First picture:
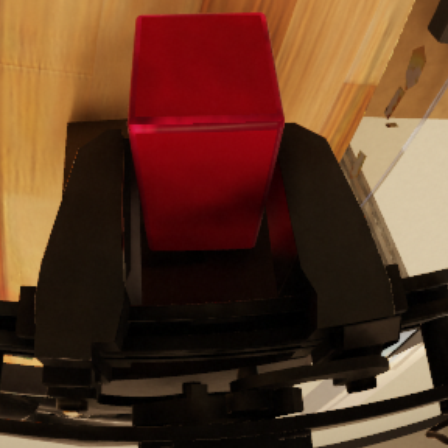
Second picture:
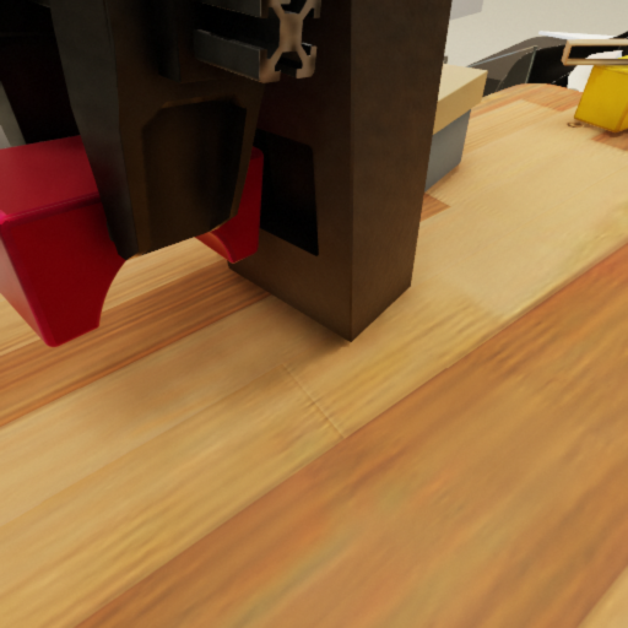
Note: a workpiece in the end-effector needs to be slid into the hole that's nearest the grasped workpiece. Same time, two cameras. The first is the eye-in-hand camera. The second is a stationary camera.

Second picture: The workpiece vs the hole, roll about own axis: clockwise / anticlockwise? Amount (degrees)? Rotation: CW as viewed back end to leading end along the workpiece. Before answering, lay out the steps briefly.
Across its leading end, its midline runs from [228, 232] to [228, 130]
Matched to the hole, that would run from [231, 234] to [224, 129]
So it's rolled about 6° clockwise
Answer: clockwise, 6°
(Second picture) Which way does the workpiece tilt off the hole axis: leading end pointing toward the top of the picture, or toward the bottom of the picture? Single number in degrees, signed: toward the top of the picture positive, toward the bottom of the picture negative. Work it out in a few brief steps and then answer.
Leading end at [228, 185]
50 mm back along its center line: [47, 243]
If it were straight, that would be at [60, 273]
The difference has a component of 31.4 px toward the top of the picture
At about 4.91 px/mm, that's 31.4 / 4.91 = 6.4 mm
Its back end leans asin(6.4 / 50) = 7° that way, so its leading end points toward the bottom of the picture
Answer: -7
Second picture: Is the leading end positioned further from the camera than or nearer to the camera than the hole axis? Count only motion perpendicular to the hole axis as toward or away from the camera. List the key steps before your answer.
The second picture: leading end at [228, 185], hole at [275, 190]
The first picture: leading end at [200, 203], hole at [150, 220]
Let g be the gap along the axis, d the offset away from the second picture's camera, and s the offset downward in the second picture
s ≈ -7.2 mm
In the second picture it looks 11.4 mm out along the axis: 0.82 g + 0.57 d + 0.02 s = 11.4
In the first picture it looks 14.7 mm across the axis (right is positive): 0.84 d - 0.55 s = 14.7
Solving: g = 5.2 mm, d = 12.8 mm
Answer: further
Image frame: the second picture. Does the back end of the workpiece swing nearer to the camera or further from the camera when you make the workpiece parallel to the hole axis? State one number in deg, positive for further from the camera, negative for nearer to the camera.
+7
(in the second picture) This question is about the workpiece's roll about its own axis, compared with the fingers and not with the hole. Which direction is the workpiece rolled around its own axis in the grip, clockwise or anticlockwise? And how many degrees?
clockwise, 2°
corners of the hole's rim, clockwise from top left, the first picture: [99, 182], [194, 175], [209, 261], [99, 270]
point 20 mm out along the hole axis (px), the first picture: [146, 177]
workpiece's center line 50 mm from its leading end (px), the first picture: [203, 95]
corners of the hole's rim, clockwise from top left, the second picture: [229, 118], [312, 146], [318, 257], [249, 222]
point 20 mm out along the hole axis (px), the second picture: [219, 222]
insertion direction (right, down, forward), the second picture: [0.67, -0.55, 0.50]
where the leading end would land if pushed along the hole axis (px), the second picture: [241, 179]
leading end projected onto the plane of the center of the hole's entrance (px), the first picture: [200, 213]
